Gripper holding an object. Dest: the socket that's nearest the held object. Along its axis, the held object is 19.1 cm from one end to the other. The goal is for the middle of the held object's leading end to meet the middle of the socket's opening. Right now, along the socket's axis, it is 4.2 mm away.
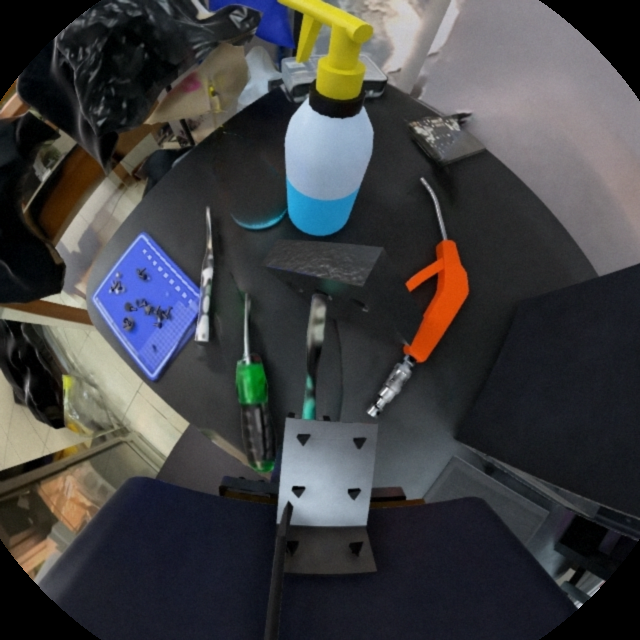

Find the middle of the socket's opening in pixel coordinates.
x=322, y=294
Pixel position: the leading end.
x=320, y=295
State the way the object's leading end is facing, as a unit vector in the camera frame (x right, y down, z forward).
[0.13, -0.97, 0.19]
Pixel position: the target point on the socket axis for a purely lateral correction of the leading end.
x=320, y=299
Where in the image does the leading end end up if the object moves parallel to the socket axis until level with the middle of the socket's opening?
x=323, y=290
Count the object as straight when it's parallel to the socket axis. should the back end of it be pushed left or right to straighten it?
left
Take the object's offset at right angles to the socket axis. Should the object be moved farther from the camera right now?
Yes
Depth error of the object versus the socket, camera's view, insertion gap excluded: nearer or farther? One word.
nearer
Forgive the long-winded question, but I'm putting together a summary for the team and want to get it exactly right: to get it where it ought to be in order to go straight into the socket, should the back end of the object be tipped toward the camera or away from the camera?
Away
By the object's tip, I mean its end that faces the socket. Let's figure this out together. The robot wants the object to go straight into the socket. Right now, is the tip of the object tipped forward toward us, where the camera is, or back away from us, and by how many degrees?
Back away from us, 4 degrees.
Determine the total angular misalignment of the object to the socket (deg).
22
